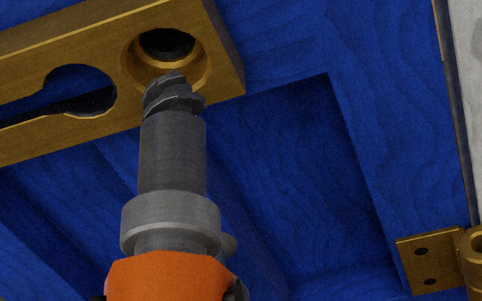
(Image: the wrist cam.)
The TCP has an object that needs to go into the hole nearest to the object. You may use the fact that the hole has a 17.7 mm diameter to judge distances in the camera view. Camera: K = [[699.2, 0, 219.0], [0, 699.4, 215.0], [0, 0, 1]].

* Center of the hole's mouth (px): x=166, y=63
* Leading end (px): x=174, y=71
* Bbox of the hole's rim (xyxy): [124, 30, 207, 93]
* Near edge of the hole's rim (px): x=167, y=29
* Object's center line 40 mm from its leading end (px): x=170, y=259
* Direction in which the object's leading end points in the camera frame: [-0.01, -0.87, 0.48]
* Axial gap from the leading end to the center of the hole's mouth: 0.0132 m
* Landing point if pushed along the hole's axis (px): x=175, y=28
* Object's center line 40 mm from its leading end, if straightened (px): x=170, y=242
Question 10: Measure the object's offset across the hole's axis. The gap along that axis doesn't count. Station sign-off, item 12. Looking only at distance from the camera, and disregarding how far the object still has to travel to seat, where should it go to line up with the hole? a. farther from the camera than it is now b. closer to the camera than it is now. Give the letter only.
a
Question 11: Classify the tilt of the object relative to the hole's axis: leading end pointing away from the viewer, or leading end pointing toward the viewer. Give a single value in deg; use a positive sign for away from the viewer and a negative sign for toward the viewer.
-8
